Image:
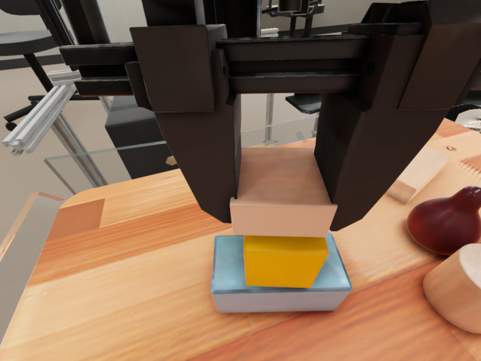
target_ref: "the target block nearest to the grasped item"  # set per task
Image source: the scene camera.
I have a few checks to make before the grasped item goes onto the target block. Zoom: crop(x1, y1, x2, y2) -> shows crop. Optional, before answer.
crop(210, 130, 390, 310)
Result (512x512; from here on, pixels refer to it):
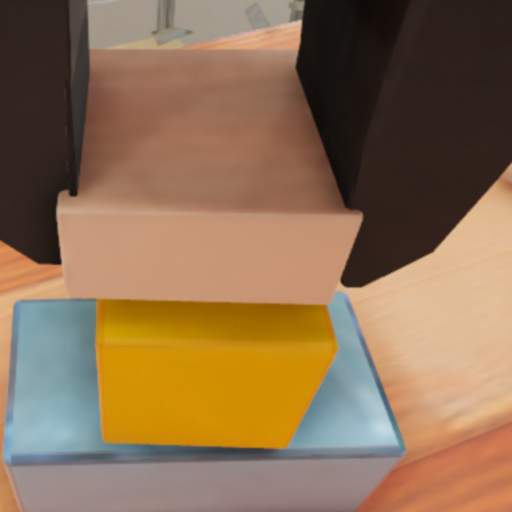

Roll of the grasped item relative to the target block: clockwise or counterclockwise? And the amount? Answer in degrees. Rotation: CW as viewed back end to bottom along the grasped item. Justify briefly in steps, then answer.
Across its bottom, its midline runs from [74, 204] to [304, 208]
Matched to the target block, that would run from [74, 205] to [303, 207]
So it's rolled about 1° clockwise
Answer: clockwise, 1°

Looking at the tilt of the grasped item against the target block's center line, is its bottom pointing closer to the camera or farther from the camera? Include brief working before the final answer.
Bottom at [187, 206]
10 mm back along its center line: [193, 147]
If it were straight, that would be at [194, 150]
The difference has a component of 2.4 px farther from the camera
At about 5.78 px/mm, that's 2.4 / 5.78 = 0.4 mm
Its back end leans asin(0.4 / 10) = 2° that way, so its bottom points closer to the camera
Answer: closer

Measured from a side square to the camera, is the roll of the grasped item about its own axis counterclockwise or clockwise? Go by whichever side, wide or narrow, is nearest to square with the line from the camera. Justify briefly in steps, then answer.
Across its bottom, its midline runs from [74, 204] to [304, 208]
Square to the camera, that would run from [76, 193] to [306, 220]
So it's rolled about 8° counterclockwise
Answer: counterclockwise

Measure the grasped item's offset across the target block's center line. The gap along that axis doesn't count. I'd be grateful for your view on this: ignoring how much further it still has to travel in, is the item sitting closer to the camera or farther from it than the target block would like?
farther

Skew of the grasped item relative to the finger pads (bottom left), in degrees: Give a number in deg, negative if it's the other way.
0
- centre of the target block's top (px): [204, 244]
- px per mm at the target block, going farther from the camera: 6.0
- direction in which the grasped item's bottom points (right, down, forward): [0.04, 0.76, 0.65]
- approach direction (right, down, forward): [0.04, 0.73, 0.68]
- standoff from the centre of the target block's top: 5.1 mm
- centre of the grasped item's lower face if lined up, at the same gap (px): [208, 219]
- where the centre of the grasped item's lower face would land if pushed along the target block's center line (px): [185, 231]
